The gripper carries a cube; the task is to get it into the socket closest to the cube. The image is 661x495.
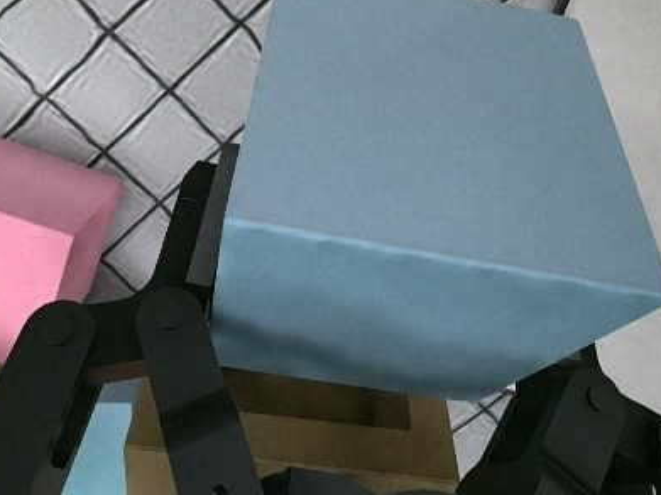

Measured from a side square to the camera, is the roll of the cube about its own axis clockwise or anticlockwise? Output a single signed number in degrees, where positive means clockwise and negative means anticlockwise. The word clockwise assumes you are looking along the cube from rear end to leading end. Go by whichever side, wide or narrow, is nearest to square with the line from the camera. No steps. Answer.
-23
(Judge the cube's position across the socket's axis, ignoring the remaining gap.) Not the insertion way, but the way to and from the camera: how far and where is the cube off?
13.1 mm too close to the camera
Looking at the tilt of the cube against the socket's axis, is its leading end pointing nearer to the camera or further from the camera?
further
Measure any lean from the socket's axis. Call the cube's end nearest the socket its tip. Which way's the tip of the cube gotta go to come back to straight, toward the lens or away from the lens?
Toward
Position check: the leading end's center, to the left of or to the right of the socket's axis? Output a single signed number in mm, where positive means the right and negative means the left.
8.0
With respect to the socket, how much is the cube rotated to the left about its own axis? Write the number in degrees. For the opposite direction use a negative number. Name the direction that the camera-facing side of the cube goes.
2
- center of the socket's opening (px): [303, 317]
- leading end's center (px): [349, 262]
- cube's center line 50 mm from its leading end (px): [405, 160]
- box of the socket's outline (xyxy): [181, 228, 412, 432]
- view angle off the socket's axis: 35 deg
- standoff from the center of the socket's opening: 53.2 mm
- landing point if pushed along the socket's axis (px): [313, 355]
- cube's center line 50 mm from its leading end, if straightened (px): [402, 127]
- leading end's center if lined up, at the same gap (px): [335, 223]
